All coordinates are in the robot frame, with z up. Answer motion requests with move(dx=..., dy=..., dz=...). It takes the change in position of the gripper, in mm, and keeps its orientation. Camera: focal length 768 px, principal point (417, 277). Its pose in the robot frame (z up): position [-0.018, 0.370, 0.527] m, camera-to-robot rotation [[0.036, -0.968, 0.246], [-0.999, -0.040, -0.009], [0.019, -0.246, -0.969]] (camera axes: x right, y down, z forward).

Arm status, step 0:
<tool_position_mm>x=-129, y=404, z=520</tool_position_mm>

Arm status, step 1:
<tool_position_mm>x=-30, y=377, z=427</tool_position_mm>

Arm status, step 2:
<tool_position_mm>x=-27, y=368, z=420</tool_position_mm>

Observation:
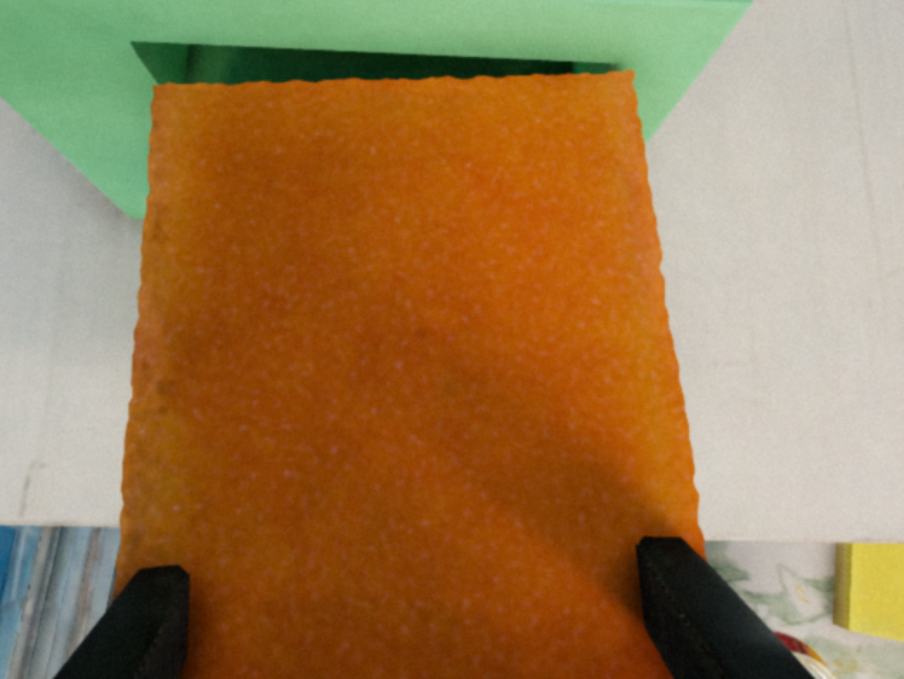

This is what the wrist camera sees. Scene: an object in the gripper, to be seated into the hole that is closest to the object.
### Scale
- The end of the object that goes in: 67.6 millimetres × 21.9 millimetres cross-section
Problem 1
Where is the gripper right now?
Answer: x=-27, y=368, z=420

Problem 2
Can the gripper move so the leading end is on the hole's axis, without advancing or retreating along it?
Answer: move(dx=0, dy=4, dz=-2)

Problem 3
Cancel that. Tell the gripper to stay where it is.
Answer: move(dx=0, dy=0, dz=0)

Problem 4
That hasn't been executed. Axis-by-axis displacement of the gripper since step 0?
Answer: x=102, y=-36, z=-100
